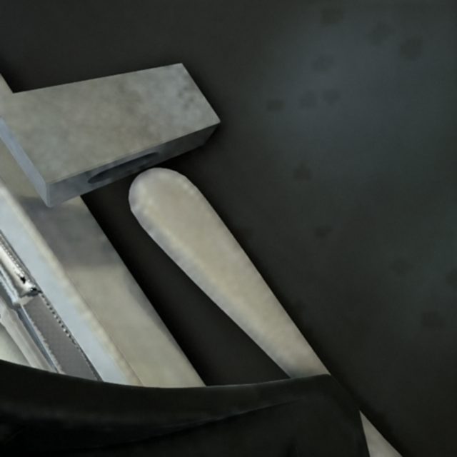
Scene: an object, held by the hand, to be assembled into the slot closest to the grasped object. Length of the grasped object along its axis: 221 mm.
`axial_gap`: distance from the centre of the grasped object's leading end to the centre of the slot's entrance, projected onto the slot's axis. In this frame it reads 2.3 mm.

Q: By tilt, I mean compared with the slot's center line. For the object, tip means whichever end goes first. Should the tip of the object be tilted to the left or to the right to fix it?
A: The tip should be tilted to the right.

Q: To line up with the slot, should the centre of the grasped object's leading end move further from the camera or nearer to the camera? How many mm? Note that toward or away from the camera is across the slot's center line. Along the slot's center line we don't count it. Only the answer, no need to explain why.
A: 4 mm nearer

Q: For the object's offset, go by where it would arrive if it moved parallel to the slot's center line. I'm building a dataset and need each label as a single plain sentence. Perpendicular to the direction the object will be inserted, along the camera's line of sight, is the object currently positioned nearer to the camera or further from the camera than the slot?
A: It is positioned further from the camera.

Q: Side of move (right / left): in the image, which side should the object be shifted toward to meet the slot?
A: Left

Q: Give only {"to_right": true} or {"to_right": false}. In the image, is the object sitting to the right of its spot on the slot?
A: {"to_right": true}

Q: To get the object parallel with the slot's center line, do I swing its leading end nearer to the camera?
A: Yes
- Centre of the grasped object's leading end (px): (143, 172)
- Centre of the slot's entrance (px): (126, 166)
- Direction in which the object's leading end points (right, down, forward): [-0.64, -0.76, 0.02]
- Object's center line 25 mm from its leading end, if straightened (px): (192, 245)
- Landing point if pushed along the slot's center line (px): (138, 166)
